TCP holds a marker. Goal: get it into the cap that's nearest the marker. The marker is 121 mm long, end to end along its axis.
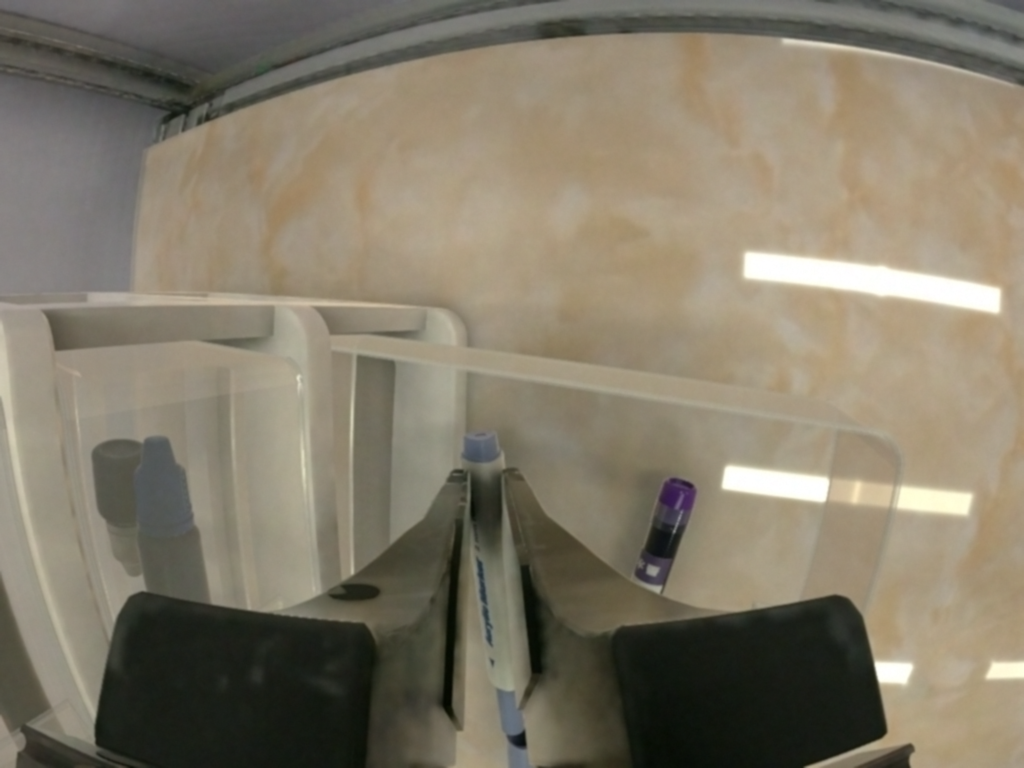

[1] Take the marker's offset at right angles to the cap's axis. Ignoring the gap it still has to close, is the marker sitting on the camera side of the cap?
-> No

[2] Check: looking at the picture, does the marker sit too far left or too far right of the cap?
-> Too far left

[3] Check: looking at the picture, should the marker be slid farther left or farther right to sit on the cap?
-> Farther right

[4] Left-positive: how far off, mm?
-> 3.6 mm

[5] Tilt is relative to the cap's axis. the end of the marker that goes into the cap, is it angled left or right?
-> right

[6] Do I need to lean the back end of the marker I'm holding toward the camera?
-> No.

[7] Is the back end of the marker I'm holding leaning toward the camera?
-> Yes.

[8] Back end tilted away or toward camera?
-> toward
